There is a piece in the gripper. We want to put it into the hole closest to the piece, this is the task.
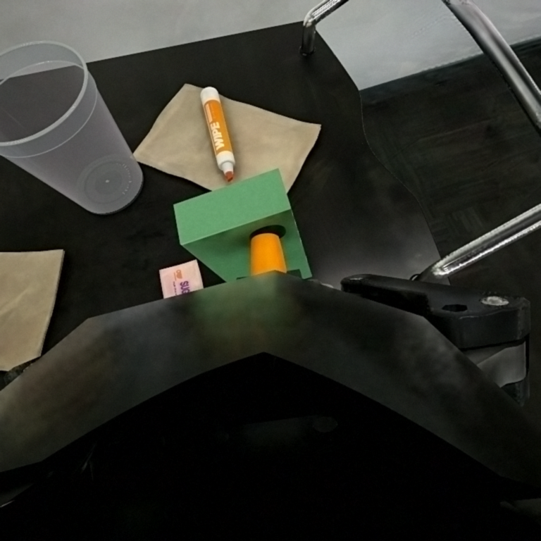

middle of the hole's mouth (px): (267, 235)
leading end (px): (264, 238)
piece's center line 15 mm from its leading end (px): (268, 265)
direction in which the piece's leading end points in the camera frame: [-0.11, -0.95, 0.30]
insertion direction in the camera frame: [-0.24, -0.91, 0.34]
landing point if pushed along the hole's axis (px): (263, 233)

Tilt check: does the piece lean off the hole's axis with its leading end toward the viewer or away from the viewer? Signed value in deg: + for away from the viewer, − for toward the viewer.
-2

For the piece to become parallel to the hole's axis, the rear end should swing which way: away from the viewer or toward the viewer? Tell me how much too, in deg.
toward, 2°

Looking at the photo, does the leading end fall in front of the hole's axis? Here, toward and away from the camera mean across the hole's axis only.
yes

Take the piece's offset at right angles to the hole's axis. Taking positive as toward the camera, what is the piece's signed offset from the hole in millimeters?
+4 mm

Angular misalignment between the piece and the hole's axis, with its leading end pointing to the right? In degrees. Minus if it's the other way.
+8

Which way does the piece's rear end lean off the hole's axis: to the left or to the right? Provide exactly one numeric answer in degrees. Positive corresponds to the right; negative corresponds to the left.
-8
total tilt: 8°
